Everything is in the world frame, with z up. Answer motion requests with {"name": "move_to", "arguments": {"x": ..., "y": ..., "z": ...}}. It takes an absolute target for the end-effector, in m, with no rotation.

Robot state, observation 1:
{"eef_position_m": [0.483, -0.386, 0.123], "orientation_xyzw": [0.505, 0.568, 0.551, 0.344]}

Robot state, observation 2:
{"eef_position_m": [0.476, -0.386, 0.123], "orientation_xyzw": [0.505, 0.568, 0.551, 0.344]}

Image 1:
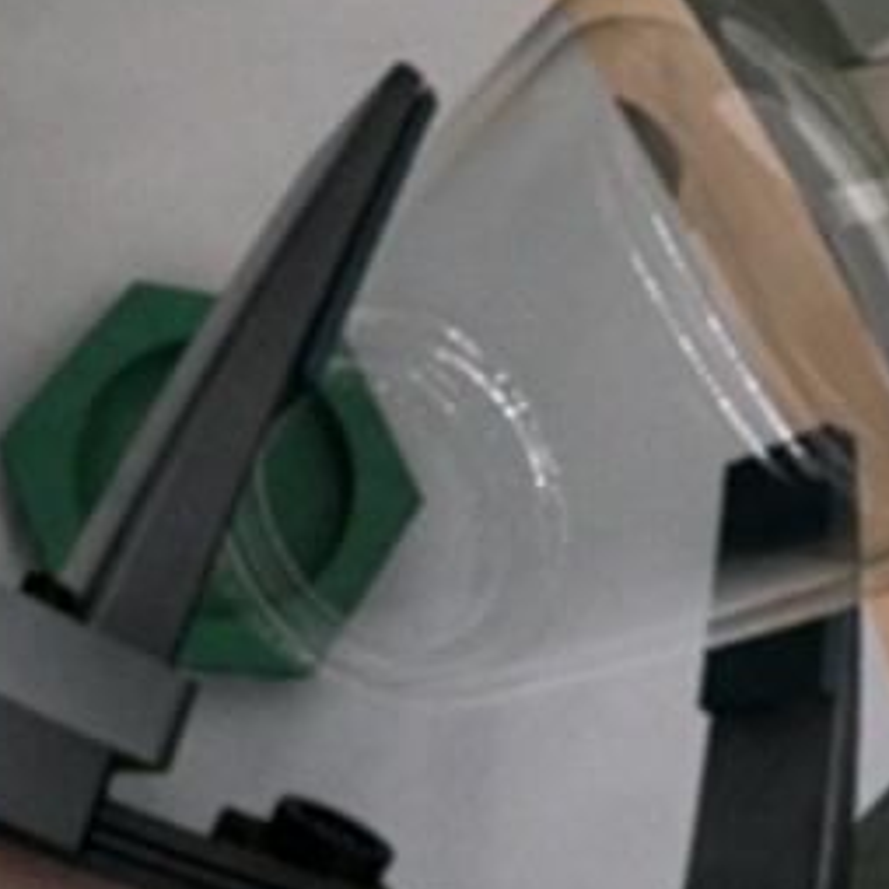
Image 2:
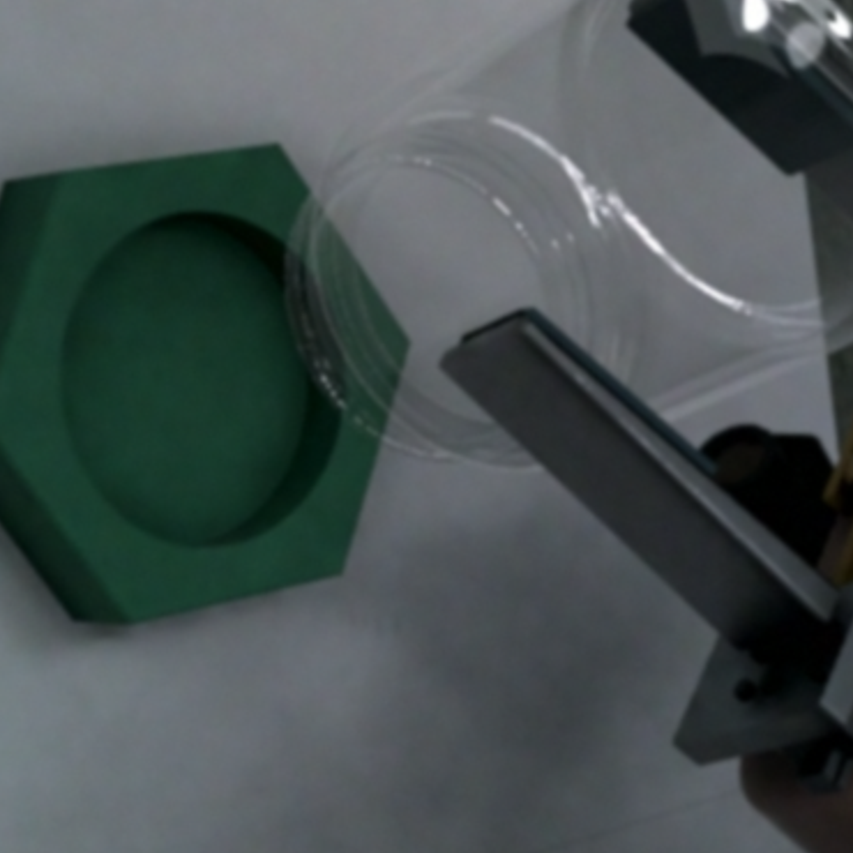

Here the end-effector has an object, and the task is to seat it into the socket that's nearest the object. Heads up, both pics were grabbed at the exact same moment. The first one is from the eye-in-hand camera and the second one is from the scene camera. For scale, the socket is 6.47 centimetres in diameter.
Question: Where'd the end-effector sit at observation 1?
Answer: [0.483, -0.386, 0.123]
